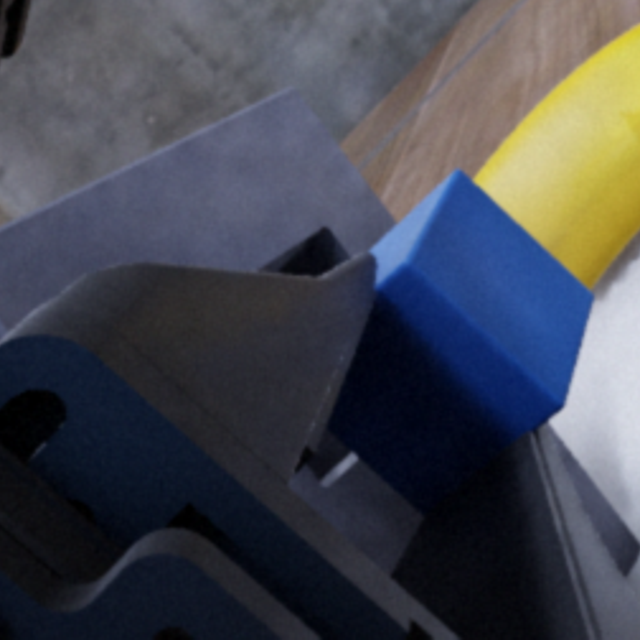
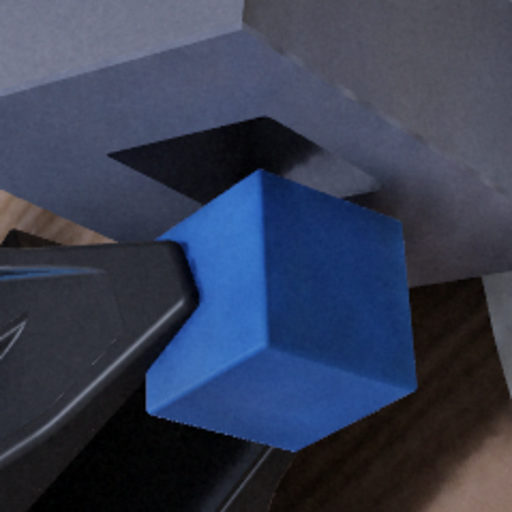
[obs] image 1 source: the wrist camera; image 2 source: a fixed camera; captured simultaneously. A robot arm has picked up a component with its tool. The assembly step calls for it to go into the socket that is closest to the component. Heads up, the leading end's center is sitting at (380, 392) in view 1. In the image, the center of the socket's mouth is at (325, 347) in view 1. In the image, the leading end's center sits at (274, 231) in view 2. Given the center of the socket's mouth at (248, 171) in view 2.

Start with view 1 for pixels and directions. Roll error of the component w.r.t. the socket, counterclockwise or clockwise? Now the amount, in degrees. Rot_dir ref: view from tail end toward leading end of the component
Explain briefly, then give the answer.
Across its leading end, its midline runs from (308, 326) to (450, 456)
Matched to the socket, that would run from (318, 316) to (442, 469)
So it's rolled about 14° counterclockwise
So: 14° counterclockwise

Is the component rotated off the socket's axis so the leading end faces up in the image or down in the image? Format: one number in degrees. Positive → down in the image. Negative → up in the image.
3

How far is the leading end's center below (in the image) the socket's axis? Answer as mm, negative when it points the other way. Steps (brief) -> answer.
Leading end at (380, 392), socket at (325, 347)
Gap along the axis ≈ 5.5 mm
Pushed straight in, it lands at (357, 409)
Its miss has a component of 67.7 px down in the image
Scale that way ≈ 7.5 px/mm
Offset = 67.7 / 7.5 = 9.0 mm
So: 9.0

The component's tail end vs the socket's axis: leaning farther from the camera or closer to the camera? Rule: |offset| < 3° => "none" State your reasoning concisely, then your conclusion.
If it were straight, the component would be seen about 43° from end-on
It's seen about 54° from end-on
Its tail end leans 54 - 43 = 11° farther from the camera, so its leading end points closer to the camera
So: farther

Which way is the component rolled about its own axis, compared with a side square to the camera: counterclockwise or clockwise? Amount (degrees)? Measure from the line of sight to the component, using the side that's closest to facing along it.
14° counterclockwise
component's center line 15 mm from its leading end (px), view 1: (453, 327)
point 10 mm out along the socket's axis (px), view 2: (242, 240)
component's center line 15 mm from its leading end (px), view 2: (278, 329)
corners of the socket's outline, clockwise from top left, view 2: (103, 154), (267, 115), (391, 187), (233, 219)
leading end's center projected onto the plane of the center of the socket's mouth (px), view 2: (277, 195)

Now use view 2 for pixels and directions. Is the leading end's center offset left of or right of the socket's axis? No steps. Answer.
right

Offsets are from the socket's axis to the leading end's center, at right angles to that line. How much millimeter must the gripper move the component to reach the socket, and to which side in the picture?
4.2 mm to the left

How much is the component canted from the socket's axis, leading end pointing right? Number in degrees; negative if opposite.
-6

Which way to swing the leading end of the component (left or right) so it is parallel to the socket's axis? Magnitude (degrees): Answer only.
6° right
